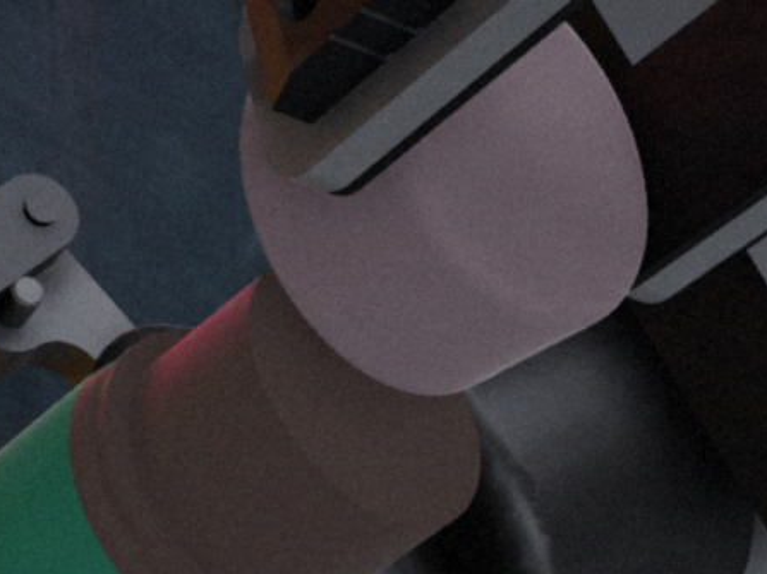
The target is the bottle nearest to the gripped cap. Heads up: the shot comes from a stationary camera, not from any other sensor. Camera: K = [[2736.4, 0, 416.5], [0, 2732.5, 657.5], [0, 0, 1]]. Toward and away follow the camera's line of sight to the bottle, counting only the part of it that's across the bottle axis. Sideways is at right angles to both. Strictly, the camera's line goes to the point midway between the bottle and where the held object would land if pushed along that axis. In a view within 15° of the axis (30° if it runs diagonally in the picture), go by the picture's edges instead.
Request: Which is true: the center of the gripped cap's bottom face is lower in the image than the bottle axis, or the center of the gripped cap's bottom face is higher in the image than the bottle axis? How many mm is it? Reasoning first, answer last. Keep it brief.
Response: Leading end at [381, 216], bottle at [369, 389]
Gap along the axis ≈ 6.9 mm
Pushed straight on, it lands at [337, 252]
Its miss has a component of 127.5 px up in the image
Scale that way ≈ 9.79 px/mm
Offset = 127.5 / 9.79 = 13.0 mm
=> 13.0 mm higher
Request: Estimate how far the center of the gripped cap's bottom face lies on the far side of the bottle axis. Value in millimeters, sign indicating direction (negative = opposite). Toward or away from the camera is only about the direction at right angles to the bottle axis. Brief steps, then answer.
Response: Leading end at [381, 216], bottle at [369, 389]
Gap along the axis ≈ 6.9 mm
Pushed straight on, it lands at [337, 252]
Its miss has a component of 58.6 px farther from the camera
Scale that way ≈ 5.36 px/mm
Offset = 58.6 / 5.36 = 10.9 mm
=> 10.9
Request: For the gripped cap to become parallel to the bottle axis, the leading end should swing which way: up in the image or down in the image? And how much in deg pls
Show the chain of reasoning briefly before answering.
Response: Leading end at [381, 216]
20 mm back along its center line: [523, 138]
If it were straight, that would be at [516, 107]
The difference has a component of 28.4 px down in the image
At about 10.28 px/mm, that's 28.4 / 10.28 = 2.8 mm
Its tail end leans asin(2.8 / 20) = 8° that way, so its leading end points up in the image
=> 8° down
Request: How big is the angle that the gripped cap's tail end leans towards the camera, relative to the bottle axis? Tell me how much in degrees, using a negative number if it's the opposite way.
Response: 6
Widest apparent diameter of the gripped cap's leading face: 387 px
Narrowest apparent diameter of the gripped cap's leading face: 236 px
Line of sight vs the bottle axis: 56°
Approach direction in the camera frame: [-0.67, 0.44, 0.59]
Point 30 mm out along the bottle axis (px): [578, 231]
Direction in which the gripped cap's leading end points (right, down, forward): [-0.70, 0.28, 0.66]
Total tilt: 10°
